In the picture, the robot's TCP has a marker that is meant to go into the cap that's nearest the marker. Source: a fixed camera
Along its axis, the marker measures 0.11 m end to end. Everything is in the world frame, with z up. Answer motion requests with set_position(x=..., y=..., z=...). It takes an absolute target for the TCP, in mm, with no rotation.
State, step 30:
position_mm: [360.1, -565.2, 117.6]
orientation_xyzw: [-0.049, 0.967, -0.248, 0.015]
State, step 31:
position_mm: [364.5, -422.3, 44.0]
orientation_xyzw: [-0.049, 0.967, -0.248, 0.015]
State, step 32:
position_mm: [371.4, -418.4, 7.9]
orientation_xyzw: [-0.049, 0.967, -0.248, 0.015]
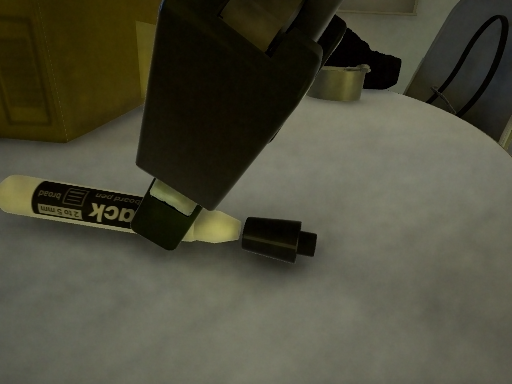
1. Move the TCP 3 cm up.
set_position(x=371.4, y=-418.4, z=37.9)

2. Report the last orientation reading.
[-0.049, 0.967, -0.248, 0.015]
